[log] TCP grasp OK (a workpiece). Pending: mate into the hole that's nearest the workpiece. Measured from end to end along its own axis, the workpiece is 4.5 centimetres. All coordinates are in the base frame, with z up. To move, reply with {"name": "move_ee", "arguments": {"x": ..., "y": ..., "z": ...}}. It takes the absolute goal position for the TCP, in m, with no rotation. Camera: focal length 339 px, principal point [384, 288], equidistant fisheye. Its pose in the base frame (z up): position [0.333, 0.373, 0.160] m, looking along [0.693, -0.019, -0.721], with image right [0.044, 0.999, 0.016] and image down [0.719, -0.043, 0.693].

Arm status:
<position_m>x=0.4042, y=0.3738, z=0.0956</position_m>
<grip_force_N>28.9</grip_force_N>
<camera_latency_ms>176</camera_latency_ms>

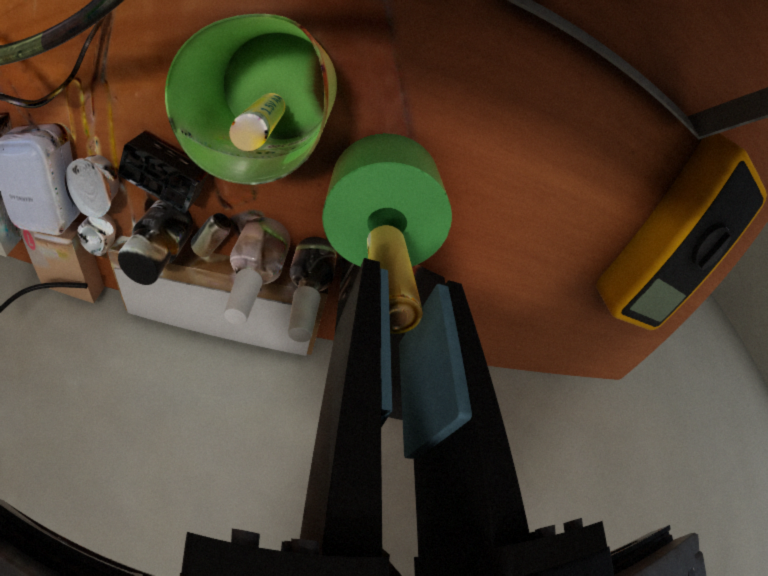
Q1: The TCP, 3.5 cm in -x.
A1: {"name": "move_ee", "arguments": {"x": 0.3692, "y": 0.3738, "z": 0.0956}}
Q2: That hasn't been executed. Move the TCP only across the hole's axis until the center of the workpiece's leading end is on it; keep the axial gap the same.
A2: {"name": "move_ee", "arguments": {"x": 0.4080, "y": 0.3747, "z": 0.0956}}
